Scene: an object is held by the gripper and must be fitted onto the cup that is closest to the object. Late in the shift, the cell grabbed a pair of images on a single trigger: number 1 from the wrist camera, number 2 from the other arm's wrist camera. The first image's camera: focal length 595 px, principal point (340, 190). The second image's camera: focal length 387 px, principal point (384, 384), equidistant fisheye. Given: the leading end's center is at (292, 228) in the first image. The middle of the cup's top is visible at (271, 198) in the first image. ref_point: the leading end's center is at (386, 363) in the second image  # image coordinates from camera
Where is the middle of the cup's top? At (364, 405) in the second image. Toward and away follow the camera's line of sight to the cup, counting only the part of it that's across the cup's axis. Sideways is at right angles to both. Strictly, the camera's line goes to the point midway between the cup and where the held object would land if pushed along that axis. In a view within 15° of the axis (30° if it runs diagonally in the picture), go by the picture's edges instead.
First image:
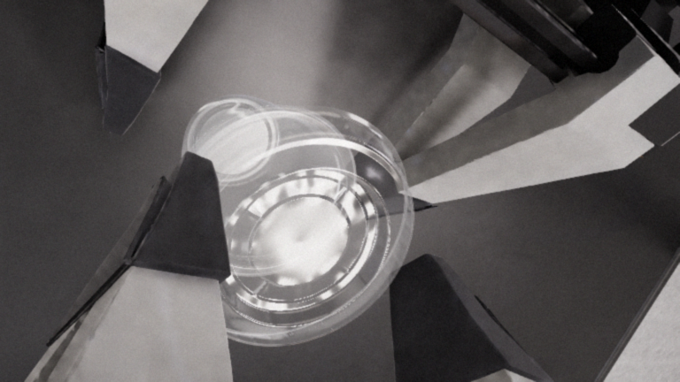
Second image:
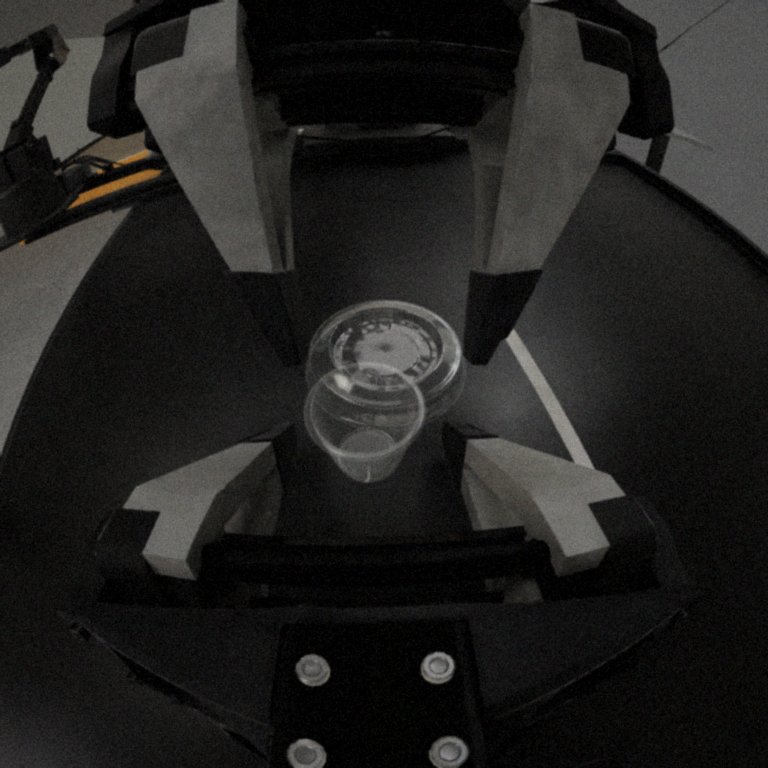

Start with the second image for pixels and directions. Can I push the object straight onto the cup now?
No. Move the object 8 mm left and 5 mm away from the camera. Then push it straight on.
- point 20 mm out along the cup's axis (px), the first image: (300, 242)
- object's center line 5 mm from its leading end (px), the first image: (301, 242)
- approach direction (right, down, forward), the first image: [-0.39, -0.44, 0.81]
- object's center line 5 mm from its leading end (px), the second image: (386, 351)
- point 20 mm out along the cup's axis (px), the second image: (361, 367)
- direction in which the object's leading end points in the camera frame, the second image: [0.00, 0.65, 0.76]
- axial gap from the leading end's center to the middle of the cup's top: 27 mm
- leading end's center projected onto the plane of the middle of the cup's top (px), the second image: (386, 415)
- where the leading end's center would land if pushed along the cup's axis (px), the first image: (253, 169)
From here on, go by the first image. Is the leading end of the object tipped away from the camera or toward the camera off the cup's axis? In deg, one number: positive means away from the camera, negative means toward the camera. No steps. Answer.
1
